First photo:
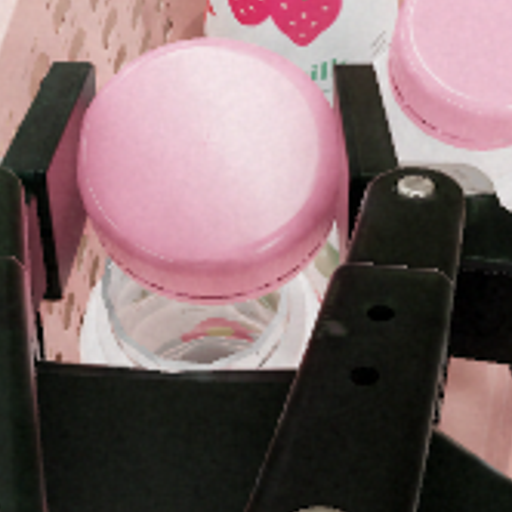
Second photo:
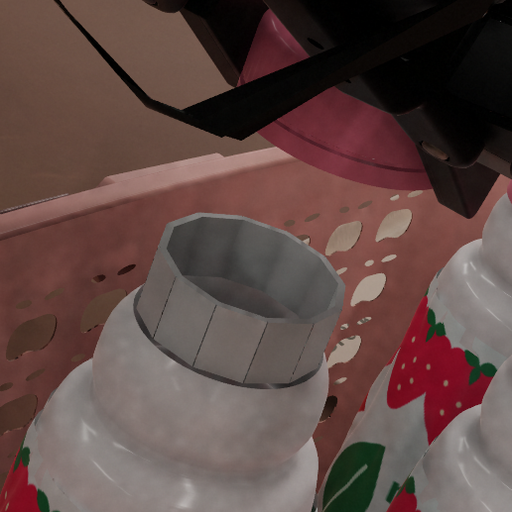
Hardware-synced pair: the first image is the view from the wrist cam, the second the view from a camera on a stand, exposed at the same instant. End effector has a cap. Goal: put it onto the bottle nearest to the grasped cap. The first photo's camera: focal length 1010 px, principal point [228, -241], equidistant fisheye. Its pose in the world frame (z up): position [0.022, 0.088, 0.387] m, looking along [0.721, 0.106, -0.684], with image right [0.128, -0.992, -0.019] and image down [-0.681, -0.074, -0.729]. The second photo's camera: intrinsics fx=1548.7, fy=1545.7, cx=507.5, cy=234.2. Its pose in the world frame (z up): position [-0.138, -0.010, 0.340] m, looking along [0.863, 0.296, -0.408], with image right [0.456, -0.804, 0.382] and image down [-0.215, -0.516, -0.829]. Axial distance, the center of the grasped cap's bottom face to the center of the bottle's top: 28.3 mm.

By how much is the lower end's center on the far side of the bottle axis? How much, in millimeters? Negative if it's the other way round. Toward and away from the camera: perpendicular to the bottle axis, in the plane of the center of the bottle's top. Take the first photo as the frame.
6.9
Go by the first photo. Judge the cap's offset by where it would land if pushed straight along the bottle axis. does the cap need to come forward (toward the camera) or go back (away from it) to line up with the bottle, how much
forward, 6.9 mm
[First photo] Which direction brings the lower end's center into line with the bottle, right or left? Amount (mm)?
4.9 mm left
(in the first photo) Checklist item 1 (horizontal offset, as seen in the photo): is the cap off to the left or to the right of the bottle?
Right
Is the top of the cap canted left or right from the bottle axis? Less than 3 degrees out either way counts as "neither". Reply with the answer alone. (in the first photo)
neither
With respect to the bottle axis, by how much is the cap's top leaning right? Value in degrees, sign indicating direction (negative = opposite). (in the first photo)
-1
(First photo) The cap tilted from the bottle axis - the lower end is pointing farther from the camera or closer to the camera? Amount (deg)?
1 degree closer
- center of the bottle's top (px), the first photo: [195, 282]
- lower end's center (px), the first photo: [213, 187]
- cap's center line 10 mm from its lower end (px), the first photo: [209, 162]
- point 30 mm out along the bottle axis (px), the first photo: [186, 226]
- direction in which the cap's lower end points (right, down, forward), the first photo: [0.04, 0.74, 0.68]
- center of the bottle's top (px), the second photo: [254, 265]
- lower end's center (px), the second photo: [346, 130]
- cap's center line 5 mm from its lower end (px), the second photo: [356, 104]
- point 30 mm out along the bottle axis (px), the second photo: [310, 119]
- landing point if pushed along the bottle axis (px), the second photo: [293, 264]
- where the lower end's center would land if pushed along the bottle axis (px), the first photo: [218, 244]
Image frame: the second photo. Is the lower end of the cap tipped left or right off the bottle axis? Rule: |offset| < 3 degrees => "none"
none
